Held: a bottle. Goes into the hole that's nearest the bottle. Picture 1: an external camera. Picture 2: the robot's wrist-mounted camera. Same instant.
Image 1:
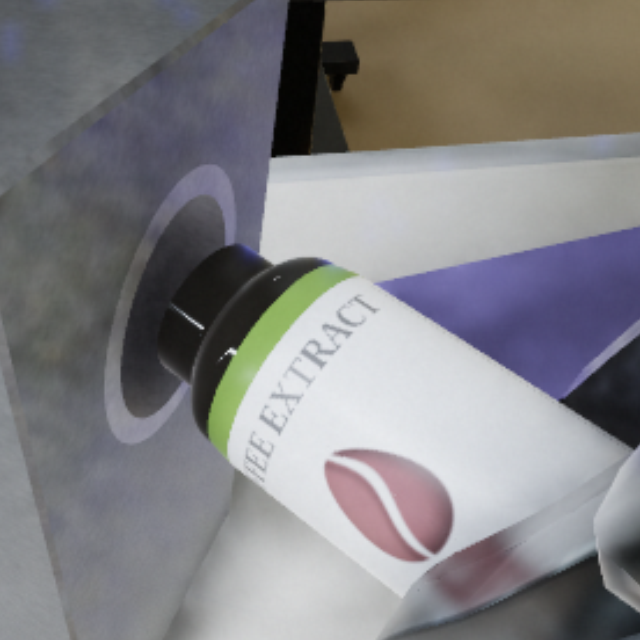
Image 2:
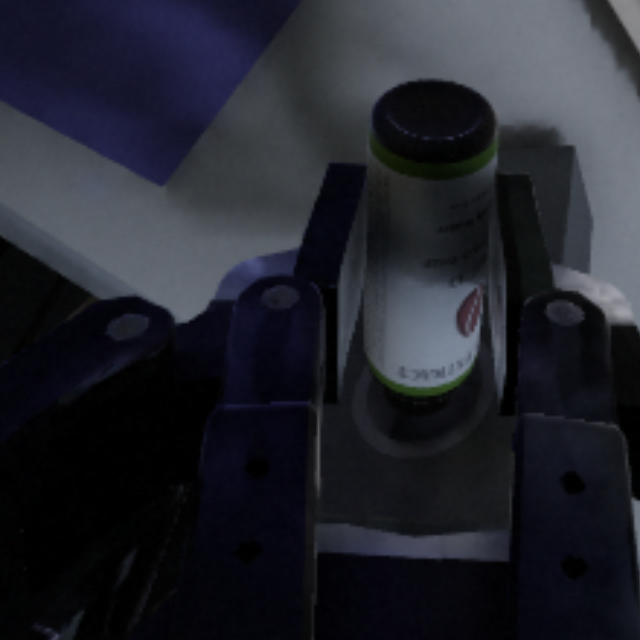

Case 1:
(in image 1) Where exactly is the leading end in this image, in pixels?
(208, 309)

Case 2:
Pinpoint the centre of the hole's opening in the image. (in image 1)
(178, 310)

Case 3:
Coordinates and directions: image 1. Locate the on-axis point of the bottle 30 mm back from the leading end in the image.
(434, 469)

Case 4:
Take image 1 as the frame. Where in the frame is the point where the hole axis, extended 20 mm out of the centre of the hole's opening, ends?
(343, 368)

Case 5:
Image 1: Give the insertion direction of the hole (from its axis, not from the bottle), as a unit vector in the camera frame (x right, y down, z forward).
[-0.93, -0.34, 0.15]

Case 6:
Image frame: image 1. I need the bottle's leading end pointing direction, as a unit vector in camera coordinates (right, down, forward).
[-0.77, -0.57, 0.29]

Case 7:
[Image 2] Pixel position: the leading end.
(418, 382)

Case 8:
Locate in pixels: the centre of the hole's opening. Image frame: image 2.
(424, 386)

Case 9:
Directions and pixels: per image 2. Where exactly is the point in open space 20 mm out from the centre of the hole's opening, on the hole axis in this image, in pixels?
(398, 321)

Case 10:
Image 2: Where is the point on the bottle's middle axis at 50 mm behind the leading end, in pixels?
(429, 198)

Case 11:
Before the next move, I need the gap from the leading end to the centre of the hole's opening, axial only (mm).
4 mm

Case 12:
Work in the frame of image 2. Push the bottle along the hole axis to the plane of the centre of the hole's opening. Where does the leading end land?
(423, 394)

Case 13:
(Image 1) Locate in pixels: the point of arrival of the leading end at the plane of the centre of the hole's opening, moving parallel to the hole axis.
(177, 298)

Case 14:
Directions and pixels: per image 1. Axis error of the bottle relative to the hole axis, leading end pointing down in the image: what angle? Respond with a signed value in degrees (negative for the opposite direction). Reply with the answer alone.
-15

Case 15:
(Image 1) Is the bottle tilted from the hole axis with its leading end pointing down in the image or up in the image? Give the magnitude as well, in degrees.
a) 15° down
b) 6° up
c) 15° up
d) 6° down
c

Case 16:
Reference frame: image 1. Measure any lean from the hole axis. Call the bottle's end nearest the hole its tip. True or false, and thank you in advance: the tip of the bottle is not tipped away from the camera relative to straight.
False

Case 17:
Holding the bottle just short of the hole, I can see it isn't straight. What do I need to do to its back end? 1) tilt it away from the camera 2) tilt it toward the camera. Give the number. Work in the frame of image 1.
1

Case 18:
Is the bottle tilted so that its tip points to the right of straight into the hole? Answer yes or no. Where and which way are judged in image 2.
no

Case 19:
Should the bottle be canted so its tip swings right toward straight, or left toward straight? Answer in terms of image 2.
Right
